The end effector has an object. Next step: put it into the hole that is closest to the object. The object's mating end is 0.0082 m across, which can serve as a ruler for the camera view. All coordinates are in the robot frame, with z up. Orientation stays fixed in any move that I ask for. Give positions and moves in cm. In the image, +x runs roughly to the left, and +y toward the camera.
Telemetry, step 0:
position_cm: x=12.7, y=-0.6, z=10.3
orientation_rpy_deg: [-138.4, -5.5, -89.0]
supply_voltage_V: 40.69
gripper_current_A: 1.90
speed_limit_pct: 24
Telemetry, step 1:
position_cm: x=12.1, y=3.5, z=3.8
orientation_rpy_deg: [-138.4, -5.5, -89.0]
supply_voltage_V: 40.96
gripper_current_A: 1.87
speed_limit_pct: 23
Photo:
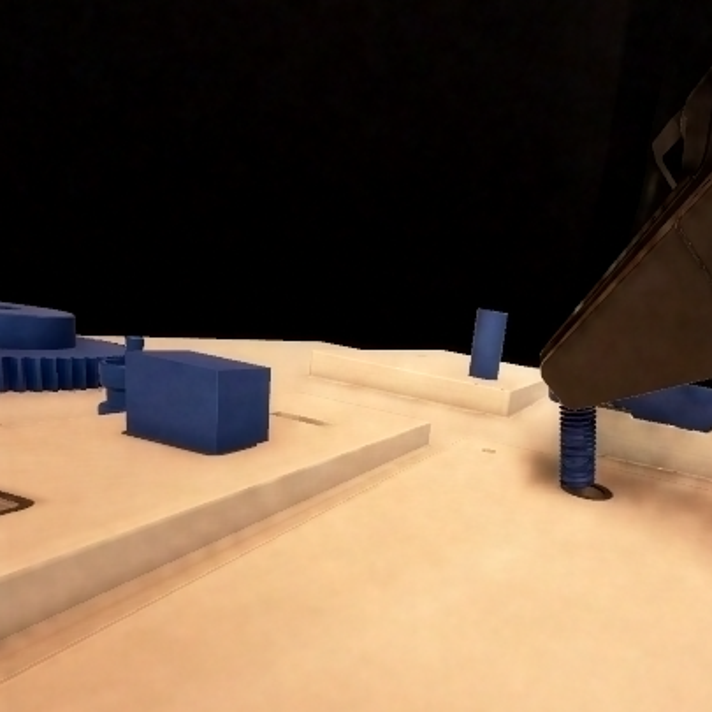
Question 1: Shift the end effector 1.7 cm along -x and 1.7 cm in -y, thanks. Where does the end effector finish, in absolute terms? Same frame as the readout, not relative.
x=10.4, y=1.8, z=3.8
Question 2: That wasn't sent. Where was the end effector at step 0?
x=12.7, y=-0.6, z=10.3
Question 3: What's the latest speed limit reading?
23%
